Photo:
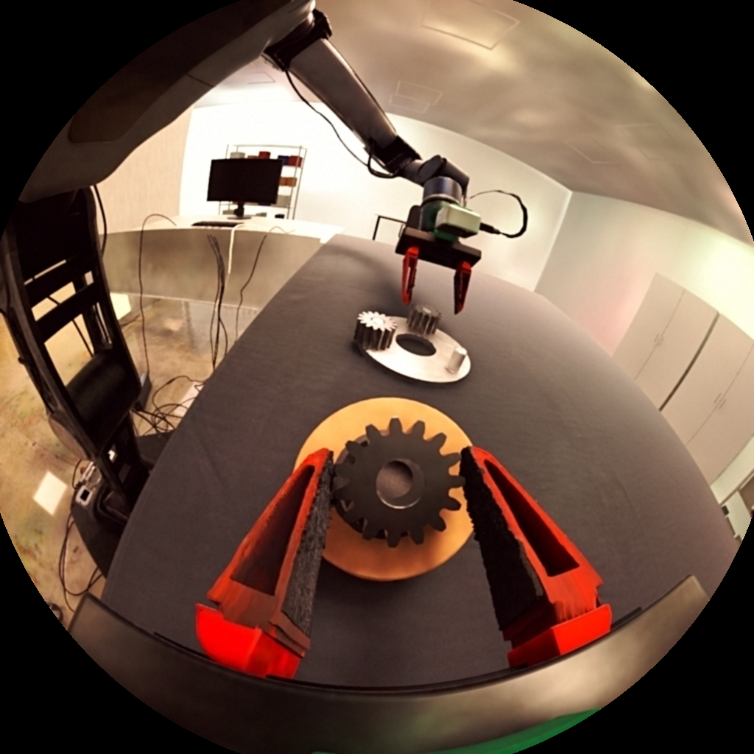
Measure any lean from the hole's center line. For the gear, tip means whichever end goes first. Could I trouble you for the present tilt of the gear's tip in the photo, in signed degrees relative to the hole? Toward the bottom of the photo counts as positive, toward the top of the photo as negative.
-17.7°

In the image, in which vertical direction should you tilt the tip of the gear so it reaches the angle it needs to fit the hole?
Down

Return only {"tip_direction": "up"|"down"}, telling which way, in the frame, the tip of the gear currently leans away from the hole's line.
{"tip_direction": "up"}

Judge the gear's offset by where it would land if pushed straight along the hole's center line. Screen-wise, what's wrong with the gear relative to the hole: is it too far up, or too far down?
It's too far down on the screen.

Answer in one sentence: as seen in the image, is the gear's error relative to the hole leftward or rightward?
Its error is rightward.

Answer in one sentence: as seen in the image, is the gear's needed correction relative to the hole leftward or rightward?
Its needed correction is leftward.

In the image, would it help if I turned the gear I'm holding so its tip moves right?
Yes

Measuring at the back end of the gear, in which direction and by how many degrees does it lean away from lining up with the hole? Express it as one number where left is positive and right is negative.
-4.1°
